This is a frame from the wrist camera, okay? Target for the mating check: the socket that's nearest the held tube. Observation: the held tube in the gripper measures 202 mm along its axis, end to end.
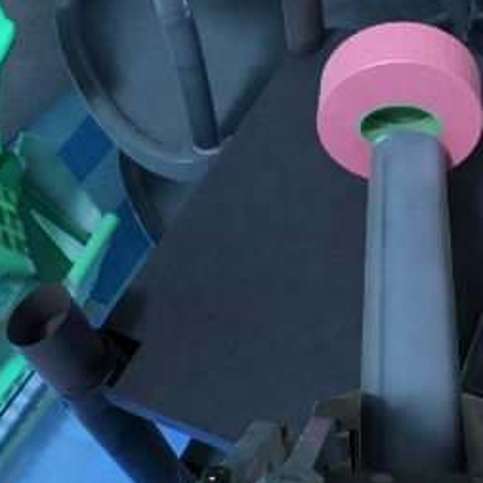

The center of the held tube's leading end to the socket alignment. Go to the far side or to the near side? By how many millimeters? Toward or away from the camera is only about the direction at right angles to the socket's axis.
10 mm to the near side
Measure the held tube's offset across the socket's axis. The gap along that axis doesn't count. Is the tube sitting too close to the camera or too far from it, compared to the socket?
Too far
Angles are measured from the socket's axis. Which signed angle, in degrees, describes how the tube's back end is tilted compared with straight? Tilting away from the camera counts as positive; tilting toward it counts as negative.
-9°
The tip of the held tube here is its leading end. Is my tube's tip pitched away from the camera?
Yes.
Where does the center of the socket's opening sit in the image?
(399, 128)
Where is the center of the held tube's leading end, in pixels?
(406, 151)
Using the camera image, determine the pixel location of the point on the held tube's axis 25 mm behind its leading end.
(407, 187)
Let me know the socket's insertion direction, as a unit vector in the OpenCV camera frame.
[0.06, -0.81, 0.58]
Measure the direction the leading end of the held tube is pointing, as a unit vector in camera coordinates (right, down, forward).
[0.07, -0.72, 0.69]
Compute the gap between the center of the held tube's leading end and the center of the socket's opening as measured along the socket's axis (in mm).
5
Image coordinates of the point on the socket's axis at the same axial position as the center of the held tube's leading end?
(399, 135)
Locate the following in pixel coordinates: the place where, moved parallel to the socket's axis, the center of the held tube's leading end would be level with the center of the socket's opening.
(406, 144)
